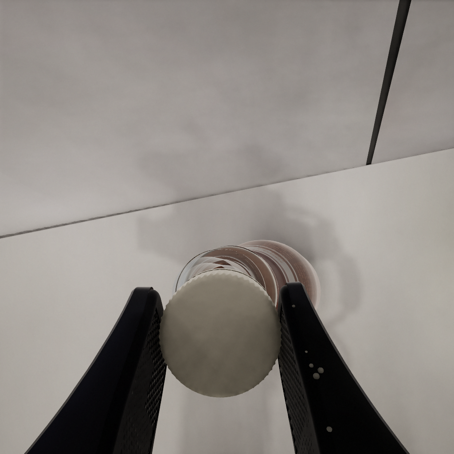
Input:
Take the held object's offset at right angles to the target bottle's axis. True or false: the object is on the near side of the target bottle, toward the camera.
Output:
True
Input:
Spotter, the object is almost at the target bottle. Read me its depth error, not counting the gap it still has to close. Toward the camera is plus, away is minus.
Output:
+6.5 mm
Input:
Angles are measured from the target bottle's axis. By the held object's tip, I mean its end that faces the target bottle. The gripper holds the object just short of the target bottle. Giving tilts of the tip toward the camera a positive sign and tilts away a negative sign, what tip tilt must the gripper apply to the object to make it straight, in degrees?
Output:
+14°
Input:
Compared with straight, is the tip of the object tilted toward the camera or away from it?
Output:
The tip is tilted 14° away from the camera.
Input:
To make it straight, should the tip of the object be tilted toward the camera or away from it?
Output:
The tip should be tilted 14° toward the camera.
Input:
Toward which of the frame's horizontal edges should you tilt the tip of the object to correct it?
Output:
Toward the bottom edge
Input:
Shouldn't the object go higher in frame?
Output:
Yes
